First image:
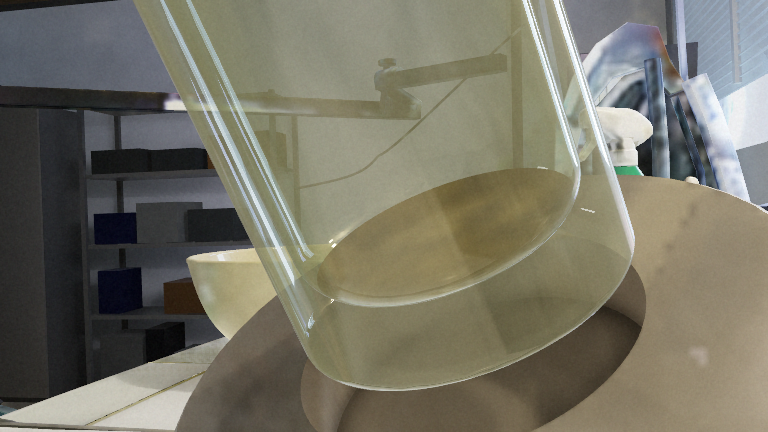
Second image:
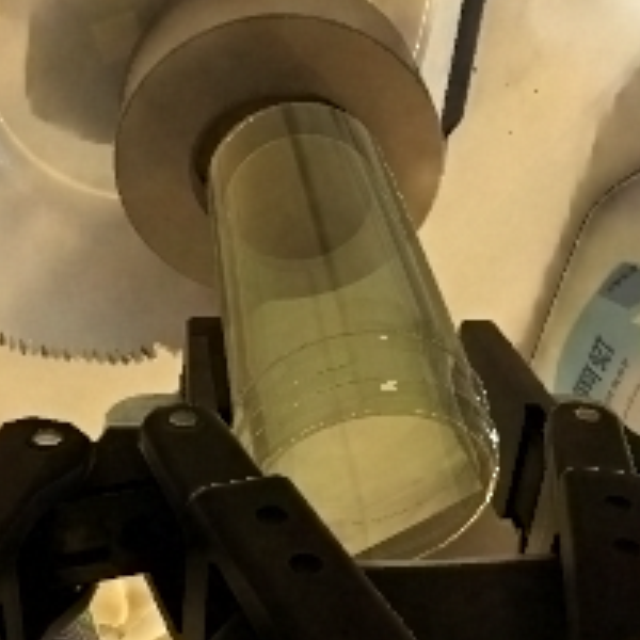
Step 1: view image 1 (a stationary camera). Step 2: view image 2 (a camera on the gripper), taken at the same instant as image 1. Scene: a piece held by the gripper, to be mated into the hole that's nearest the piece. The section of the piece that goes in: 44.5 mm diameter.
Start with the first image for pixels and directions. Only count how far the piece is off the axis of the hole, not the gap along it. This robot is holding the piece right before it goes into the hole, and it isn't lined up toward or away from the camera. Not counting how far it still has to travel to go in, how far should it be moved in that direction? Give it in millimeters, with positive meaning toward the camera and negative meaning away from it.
+3 mm
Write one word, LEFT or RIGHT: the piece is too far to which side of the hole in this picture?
RIGHT
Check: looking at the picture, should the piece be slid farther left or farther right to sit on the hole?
Farther left
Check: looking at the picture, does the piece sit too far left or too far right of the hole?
Too far right
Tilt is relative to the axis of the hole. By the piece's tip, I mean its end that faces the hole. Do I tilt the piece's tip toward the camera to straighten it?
No.
